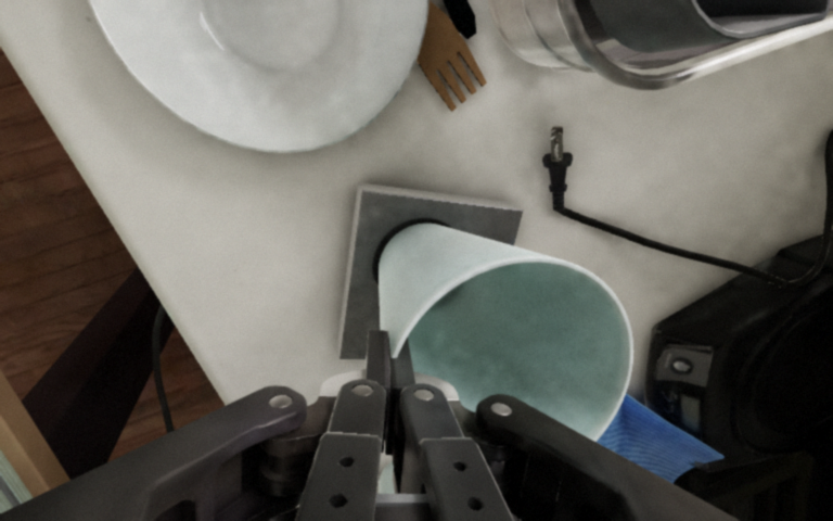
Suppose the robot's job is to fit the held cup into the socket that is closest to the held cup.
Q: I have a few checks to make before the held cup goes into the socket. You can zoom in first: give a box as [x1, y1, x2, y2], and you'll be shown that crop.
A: [270, 180, 570, 480]
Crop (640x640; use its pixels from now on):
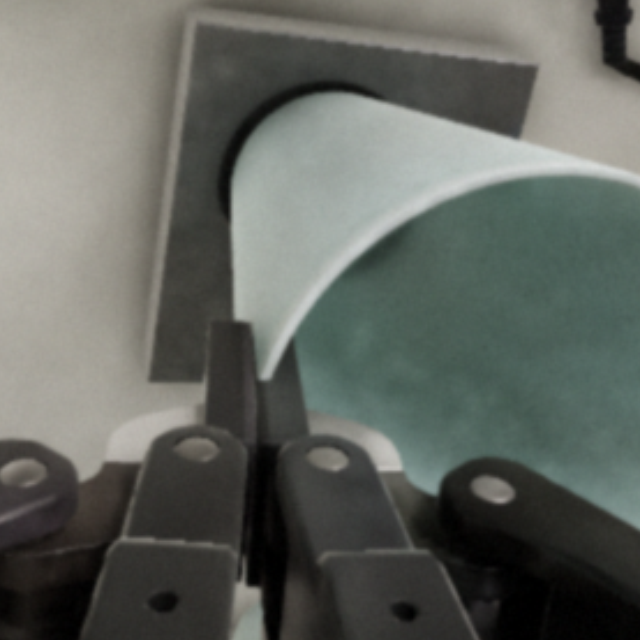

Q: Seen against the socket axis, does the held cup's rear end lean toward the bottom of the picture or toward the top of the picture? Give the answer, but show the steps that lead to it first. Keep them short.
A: Leading end at (327,186)
50 mm back along its center line: (377,251)
If it were straight, that would be at (379,266)
The difference has a component of 15.7 px toward the top of the picture
At about 3.78 px/mm, that's 15.7 / 3.78 = 4.2 mm
Its rear end leans asin(4.2 / 50) = 5° that way, so its leading end points toward the bottom of the picture
Answer: Up

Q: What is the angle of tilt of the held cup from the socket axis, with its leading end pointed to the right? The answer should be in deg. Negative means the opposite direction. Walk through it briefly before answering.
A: Leading end at (327,186)
50 mm back along its center line: (377,251)
If it were straight, that would be at (379,266)
The difference has a component of 2.1 px to the left
At about 4.07 px/mm, that's 2.1 / 4.07 = 0.5 mm
Its rear end leans asin(0.5 / 50) = 1° that way, so its leading end points to the right
Answer: 1
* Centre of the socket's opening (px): (320,181)
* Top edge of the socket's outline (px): (321,81)
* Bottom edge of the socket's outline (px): (320,273)
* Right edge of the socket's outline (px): (418,172)
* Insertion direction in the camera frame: [-0.23, -0.36, 0.90]
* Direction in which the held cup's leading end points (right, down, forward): [-0.22, -0.29, 0.93]
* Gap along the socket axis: 3.7 mm
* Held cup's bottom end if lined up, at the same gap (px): (323,186)
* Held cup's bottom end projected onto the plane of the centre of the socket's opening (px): (323,181)
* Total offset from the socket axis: 1.0 mm
